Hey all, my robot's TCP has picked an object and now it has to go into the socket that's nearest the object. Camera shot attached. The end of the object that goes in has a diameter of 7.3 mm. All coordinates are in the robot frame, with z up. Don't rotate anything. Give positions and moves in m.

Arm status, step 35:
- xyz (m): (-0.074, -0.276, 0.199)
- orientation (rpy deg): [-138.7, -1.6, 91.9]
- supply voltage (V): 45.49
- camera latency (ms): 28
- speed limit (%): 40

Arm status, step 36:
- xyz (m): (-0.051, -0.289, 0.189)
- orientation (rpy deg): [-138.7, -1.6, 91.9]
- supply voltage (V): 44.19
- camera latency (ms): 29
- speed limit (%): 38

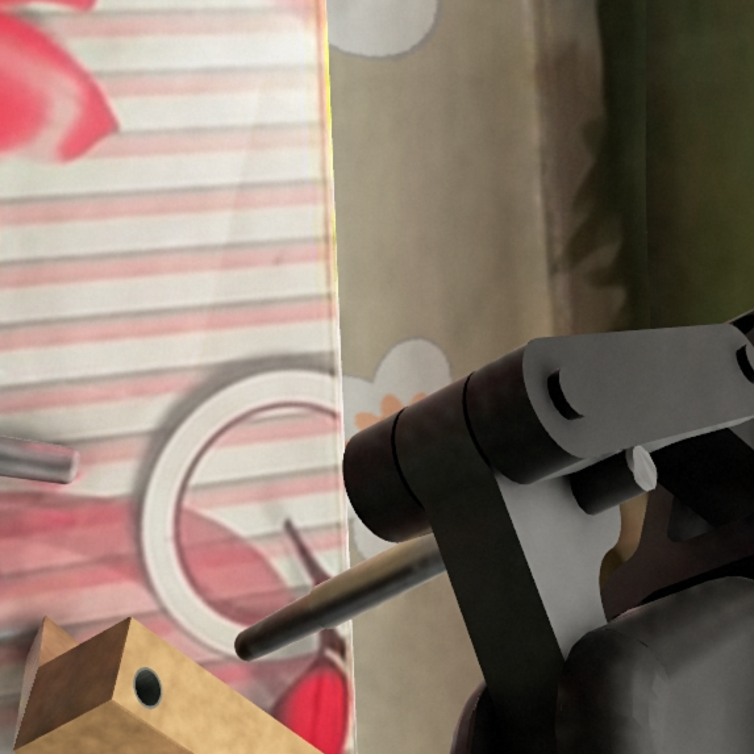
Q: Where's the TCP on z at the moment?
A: 0.189 m
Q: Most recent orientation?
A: [-138.7, -1.6, 91.9]
